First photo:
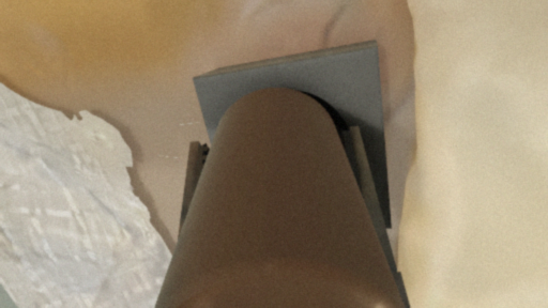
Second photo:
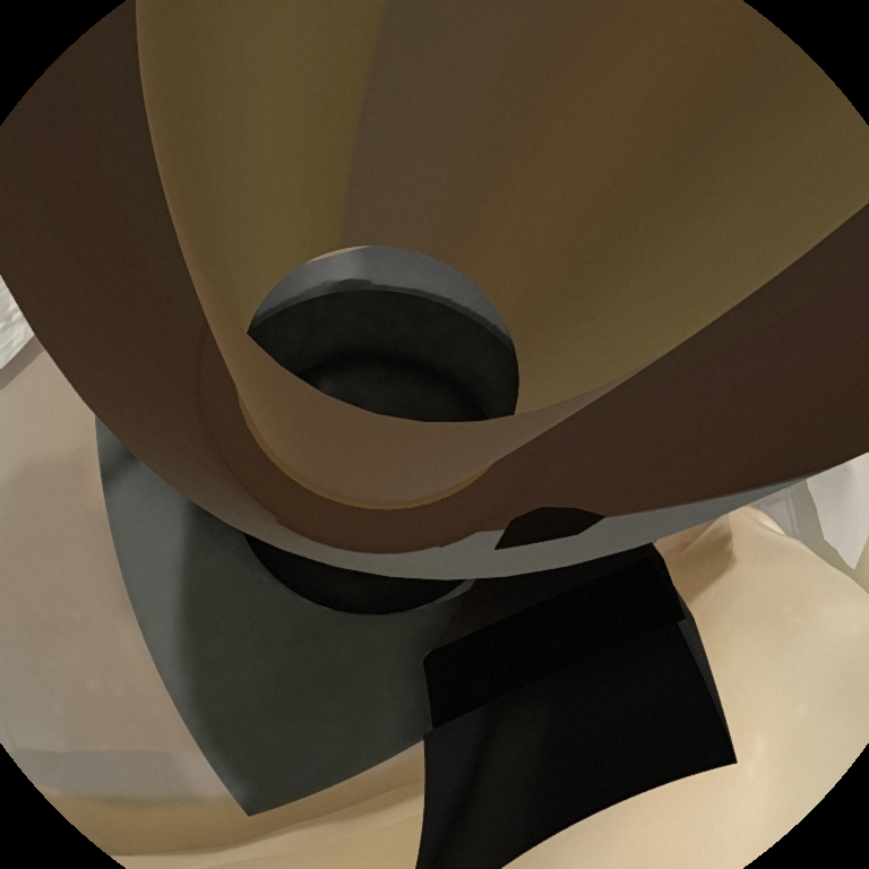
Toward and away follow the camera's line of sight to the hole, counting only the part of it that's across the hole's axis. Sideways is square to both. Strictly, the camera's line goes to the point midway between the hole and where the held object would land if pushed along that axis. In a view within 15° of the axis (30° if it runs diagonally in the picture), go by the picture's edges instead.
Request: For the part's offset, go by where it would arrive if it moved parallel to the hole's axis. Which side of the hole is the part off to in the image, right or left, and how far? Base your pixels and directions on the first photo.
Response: Left, 6.4 mm
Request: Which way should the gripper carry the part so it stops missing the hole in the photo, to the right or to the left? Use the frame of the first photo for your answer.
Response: It should carry it to the right.
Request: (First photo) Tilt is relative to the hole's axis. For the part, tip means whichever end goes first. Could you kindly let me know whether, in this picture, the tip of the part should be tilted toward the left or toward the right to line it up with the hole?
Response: The tip should be tilted toward the right.
